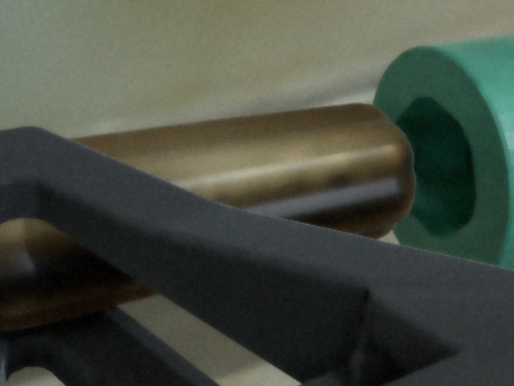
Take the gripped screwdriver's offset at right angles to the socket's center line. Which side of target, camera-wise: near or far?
Near.
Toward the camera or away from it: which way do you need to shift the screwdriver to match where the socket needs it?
Away
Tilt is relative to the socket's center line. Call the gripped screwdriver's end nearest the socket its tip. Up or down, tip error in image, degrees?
Down 2°
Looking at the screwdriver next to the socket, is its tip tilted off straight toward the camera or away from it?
Its tip is tilted off toward the camera.
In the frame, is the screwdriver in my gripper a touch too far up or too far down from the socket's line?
up
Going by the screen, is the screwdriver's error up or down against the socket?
The error is up on the screen.
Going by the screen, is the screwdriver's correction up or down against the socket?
The correction is down on the screen.
